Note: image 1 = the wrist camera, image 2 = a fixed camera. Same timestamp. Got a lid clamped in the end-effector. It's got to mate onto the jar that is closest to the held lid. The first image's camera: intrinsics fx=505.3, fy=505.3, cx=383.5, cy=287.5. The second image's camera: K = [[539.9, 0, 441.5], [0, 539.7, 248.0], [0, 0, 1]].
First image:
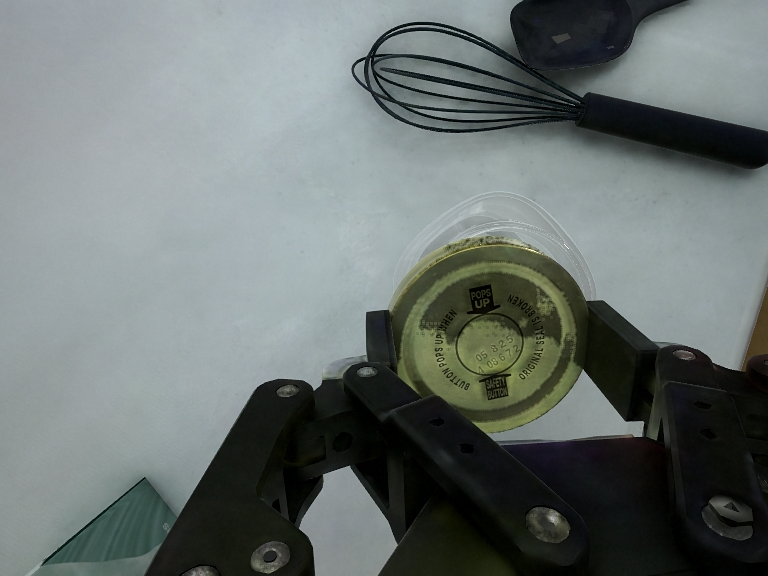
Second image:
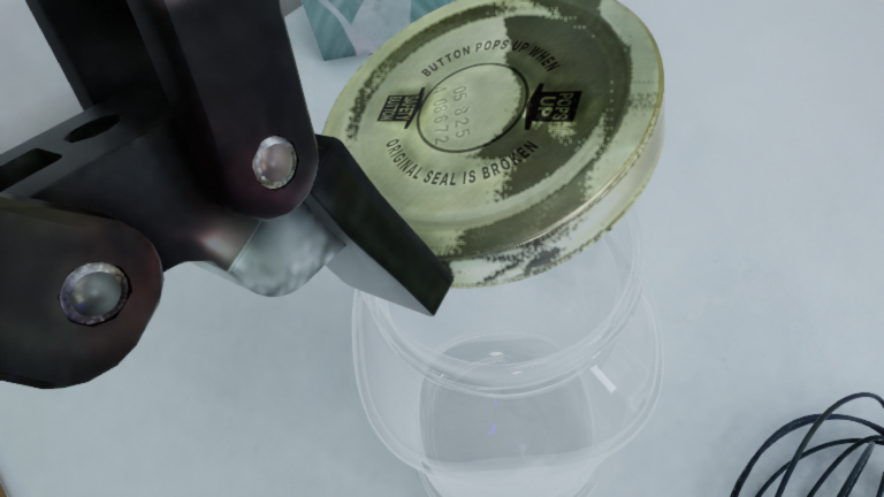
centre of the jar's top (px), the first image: x=507, y=305
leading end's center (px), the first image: x=481, y=332
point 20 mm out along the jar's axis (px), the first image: x=517, y=313
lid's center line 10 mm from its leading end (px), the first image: x=488, y=344
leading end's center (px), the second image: x=488, y=140
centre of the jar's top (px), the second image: x=495, y=236
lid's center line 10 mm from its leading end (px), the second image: x=472, y=105
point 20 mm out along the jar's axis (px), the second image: x=492, y=175
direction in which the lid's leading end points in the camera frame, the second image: [0.36, 0.49, 0.80]
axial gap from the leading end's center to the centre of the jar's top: 15 mm
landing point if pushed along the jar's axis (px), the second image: x=490, y=187
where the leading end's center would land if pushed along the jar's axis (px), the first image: x=477, y=324
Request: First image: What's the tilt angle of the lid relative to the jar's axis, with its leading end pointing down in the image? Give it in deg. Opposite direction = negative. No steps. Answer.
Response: -12.3
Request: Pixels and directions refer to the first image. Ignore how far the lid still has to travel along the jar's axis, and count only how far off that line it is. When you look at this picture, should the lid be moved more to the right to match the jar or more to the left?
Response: right
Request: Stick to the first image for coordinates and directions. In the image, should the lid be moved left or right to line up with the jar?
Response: Right
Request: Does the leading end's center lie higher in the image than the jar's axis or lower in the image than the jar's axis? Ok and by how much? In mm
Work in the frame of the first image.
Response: lower, 7 mm
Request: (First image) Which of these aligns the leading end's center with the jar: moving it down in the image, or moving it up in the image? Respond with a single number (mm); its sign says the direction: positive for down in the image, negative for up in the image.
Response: -7
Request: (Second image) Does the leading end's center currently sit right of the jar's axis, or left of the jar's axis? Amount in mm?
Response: 0 mm
